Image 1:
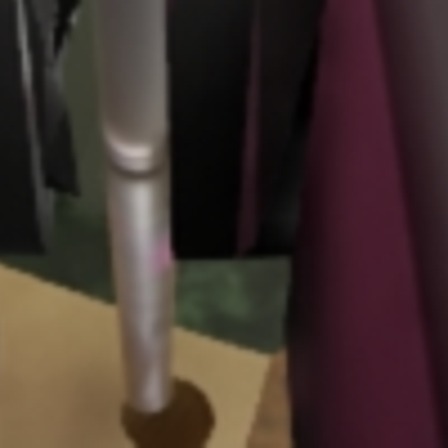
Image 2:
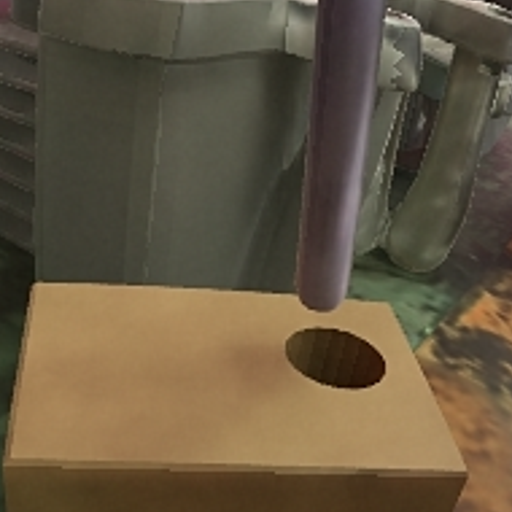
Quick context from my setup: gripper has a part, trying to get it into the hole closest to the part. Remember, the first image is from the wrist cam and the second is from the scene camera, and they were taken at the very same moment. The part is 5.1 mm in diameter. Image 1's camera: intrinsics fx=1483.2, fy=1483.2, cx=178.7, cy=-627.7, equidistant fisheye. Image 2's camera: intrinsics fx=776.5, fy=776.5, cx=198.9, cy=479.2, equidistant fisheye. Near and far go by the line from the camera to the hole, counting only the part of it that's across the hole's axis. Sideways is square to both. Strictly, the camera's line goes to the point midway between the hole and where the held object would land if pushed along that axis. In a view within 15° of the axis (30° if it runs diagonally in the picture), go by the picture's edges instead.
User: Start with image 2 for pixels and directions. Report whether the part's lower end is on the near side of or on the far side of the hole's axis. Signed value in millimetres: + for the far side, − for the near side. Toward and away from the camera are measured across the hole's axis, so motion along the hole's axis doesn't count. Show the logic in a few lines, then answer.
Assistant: Image 2: bottom at (320, 296), hole at (335, 356)
Image 1: bottom at (148, 394), hole at (168, 417)
Let g be the gap along the axis, d the offset away from image 2's camera, and s the offset to the right in image 2
s ≈ -3.0 mm
In image 2 it looks 5.3 mm out along the axis: 0.84 g + 0.55 d + 0.01 s = 5.3
In image 1 it looks 1.1 mm out along the axis: 0.38 g + 0.92 d - 0.1 s = 1.1
Solving: g = 7.9 mm, d = -2.4 mm
Final answer: -2.4
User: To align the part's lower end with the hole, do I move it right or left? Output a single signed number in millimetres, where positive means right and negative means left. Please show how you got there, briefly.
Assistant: Bottom at (320, 296), hole at (335, 356)
Gap along the axis ≈ 7.9 mm
Pushed straight in, it lands at (304, 361)
Its miss has a component of 28.7 px left
Scale that way ≈ 9.57 px/mm
Offset = 28.7 / 9.57 = 3.0 mm
Final answer: +3.0
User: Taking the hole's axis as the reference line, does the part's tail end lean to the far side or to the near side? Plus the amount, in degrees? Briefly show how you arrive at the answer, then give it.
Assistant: If it were straight, the part would be seen about 61° from end-on
It's seen about 48° from end-on
Its tail end leans 61 - 48 = 13° to the near side, so its bottom points to the far side
Final answer: 13° to the near side
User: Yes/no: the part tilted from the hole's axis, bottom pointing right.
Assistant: yes
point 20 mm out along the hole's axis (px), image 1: (206, 359)
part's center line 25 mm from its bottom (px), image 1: (146, 342)
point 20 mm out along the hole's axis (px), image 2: (381, 184)
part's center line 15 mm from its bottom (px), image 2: (335, 168)
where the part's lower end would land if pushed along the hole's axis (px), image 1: (135, 415)
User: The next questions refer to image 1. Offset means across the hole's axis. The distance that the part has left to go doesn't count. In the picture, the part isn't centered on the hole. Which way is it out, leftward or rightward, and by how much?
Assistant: Leftward, 3.3 mm
